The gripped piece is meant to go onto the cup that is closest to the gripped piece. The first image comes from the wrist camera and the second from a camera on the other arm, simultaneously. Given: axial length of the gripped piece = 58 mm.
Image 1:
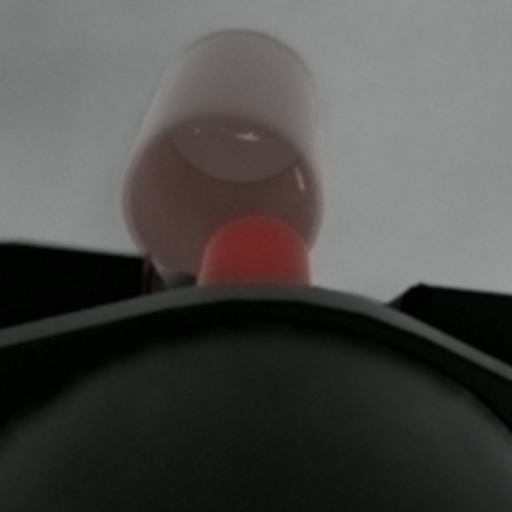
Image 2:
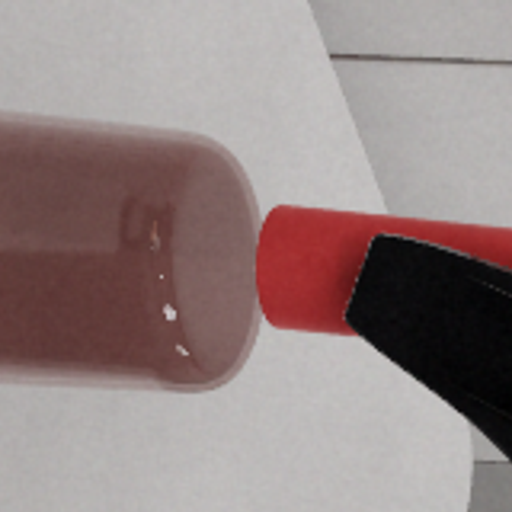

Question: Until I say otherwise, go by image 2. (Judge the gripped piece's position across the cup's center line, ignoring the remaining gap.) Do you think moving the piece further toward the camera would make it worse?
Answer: Yes

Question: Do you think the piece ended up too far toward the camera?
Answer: Yes

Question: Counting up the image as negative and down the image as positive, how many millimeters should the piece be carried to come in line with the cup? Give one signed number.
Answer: +1.1 mm

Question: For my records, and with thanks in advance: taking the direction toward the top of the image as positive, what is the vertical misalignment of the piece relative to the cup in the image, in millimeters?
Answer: +1.1 mm

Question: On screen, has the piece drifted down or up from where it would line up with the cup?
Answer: Up
